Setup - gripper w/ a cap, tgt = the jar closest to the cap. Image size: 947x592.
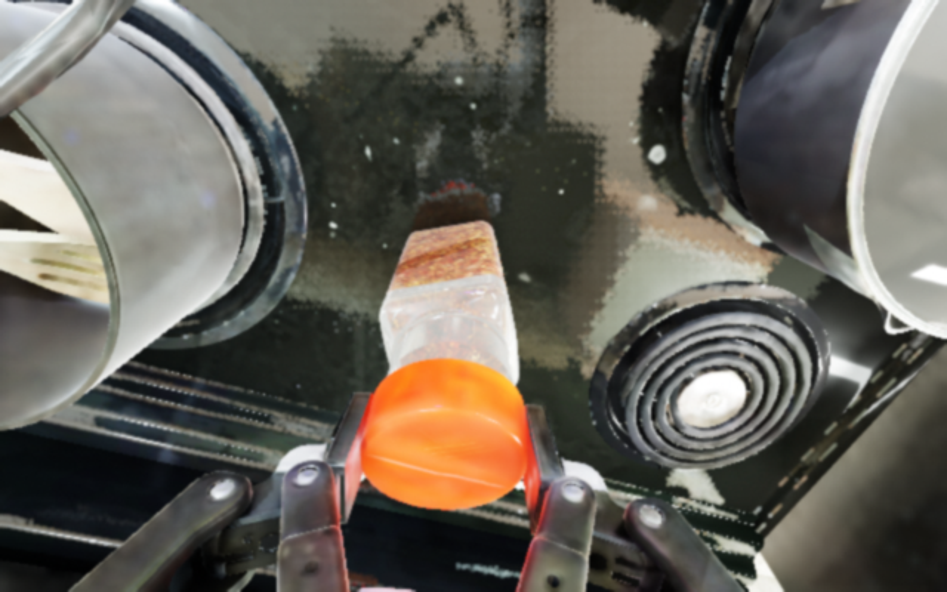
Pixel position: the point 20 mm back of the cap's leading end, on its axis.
(444, 461)

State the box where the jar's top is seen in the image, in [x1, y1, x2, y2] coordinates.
[383, 342, 515, 448]

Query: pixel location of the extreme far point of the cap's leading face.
(446, 457)

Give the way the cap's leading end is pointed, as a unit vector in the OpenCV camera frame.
[0.01, -0.58, 0.82]

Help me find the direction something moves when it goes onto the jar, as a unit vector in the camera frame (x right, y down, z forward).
[-0.02, -0.42, 0.91]

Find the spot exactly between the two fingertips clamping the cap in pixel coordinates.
(447, 415)

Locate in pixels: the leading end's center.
(448, 412)

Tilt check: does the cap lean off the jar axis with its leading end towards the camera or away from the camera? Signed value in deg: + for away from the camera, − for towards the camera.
-11

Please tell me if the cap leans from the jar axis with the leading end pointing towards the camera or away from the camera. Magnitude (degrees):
Towards, 11 degrees

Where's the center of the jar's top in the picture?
(449, 398)

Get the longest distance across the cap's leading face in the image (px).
152 px

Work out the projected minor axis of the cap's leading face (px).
100 px

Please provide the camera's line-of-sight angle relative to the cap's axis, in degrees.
51 degrees

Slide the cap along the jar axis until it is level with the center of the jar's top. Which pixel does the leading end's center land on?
(448, 398)

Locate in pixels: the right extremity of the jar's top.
(515, 401)

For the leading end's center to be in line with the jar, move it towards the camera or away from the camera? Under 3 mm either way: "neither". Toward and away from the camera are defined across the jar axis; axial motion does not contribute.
neither

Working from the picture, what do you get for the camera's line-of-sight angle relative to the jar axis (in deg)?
39 degrees

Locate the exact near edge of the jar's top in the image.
(452, 341)
